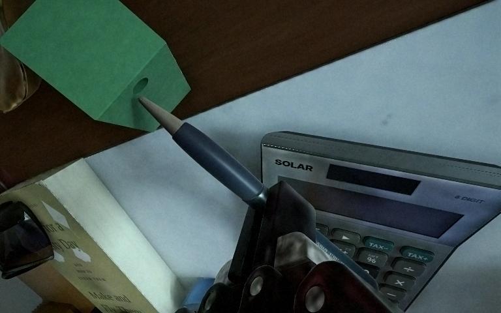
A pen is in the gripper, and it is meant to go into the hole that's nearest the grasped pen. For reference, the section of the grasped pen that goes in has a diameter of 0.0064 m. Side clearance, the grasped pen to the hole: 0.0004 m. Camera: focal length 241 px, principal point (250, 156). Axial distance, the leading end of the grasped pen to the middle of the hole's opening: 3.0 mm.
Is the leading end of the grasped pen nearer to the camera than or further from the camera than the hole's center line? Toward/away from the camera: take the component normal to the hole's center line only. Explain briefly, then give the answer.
Leading end at (138, 97), hole at (140, 86)
Gap along the axis ≈ 3.0 mm
Pushed straight in, it lands at (131, 90)
Its miss has a component of 3.5 px nearer to the camera
Scale that way ≈ 1.24 px/mm
Offset = 3.5 / 1.24 = 2.8 mm
Final answer: Nearer
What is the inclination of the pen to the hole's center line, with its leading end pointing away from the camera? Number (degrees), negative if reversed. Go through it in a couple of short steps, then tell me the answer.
If it were straight, the pen would be seen about 69° from end-on
It's seen about 80° from end-on
Its back end leans 80 - 69 = 11° further from the camera, so its leading end points nearer to the camera
Final answer: -11
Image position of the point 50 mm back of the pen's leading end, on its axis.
(245, 186)
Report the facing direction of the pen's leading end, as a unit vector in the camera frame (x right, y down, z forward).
[-0.71, -0.64, -0.29]
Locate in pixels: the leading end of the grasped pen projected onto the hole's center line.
(147, 91)
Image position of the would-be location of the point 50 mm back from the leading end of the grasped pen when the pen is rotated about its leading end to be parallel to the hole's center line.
(250, 190)
